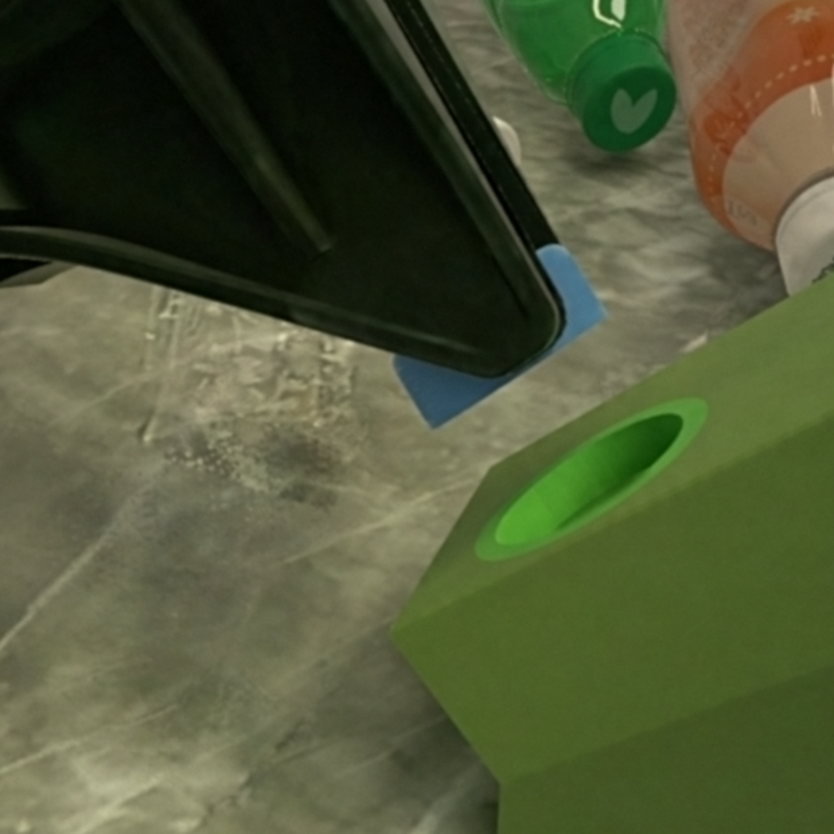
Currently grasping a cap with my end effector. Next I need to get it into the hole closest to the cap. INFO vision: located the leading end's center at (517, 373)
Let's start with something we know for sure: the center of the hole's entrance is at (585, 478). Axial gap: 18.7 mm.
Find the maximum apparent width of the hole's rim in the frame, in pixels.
222
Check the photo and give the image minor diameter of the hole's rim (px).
56
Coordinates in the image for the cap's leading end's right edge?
(607, 314)
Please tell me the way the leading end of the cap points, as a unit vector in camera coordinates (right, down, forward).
[0.55, 0.83, 0.12]
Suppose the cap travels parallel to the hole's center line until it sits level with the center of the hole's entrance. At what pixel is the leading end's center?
(580, 467)
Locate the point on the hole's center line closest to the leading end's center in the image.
(521, 380)
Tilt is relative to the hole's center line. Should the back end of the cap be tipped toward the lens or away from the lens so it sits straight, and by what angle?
Toward the lens, 7°
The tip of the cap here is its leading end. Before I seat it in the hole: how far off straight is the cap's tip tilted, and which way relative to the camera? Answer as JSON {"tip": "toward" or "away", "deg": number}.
{"tip": "toward", "deg": 7}
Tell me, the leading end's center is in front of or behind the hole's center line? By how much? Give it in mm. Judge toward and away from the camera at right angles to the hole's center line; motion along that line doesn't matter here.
7.7 mm behind
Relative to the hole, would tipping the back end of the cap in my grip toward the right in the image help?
No
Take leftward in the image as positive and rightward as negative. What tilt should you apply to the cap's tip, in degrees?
-2°
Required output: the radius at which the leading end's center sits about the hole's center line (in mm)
7.7
